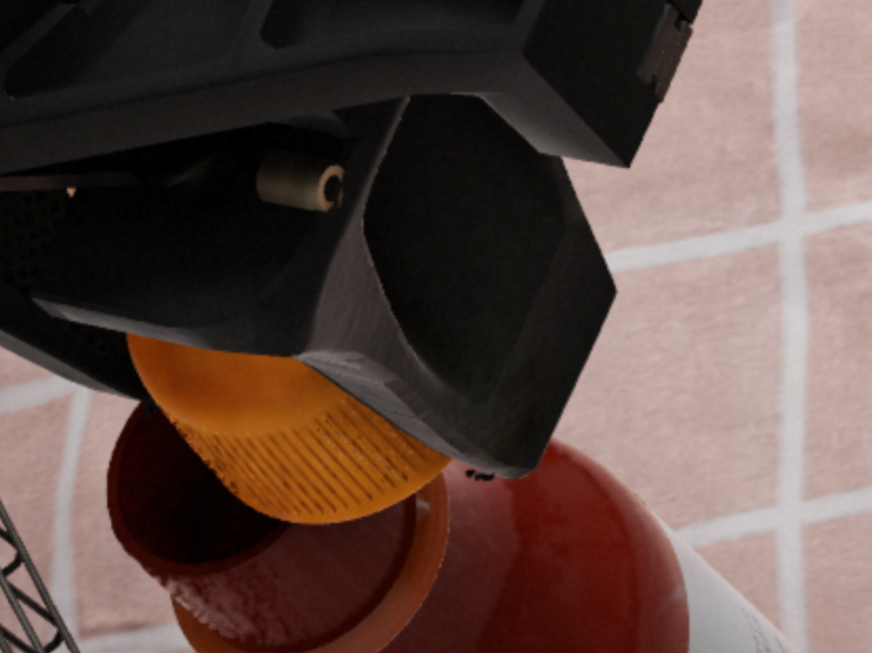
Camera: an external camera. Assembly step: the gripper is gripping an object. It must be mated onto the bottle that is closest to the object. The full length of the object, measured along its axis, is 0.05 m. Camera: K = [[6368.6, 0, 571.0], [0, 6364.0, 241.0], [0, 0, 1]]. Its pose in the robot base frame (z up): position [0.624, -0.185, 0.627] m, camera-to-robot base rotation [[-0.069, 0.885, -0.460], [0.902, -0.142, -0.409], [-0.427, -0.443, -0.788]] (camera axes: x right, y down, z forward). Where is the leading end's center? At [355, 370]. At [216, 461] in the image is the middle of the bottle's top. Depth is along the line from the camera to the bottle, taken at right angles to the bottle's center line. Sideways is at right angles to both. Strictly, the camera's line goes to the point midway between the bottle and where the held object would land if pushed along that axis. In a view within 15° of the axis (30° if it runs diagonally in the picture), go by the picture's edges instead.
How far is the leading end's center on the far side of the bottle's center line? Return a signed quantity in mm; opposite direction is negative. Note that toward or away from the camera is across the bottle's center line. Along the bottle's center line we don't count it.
-8.1
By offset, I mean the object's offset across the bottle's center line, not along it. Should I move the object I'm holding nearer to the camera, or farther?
I should move it farther.
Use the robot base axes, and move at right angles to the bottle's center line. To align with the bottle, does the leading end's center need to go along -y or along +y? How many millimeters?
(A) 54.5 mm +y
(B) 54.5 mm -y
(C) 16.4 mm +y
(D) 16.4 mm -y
D
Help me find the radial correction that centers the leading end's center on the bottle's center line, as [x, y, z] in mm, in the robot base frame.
[5.3, -16.4, 0.0]
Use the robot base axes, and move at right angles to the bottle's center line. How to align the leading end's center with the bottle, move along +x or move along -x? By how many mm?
5.3 mm +x
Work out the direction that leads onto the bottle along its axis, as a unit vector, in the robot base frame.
[0.00, 0.00, -1.00]
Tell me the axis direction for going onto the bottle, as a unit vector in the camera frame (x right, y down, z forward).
[0.43, 0.44, 0.79]
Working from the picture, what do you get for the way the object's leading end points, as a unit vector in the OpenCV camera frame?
[0.43, 0.47, 0.77]
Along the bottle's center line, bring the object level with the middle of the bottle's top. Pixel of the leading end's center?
[374, 388]
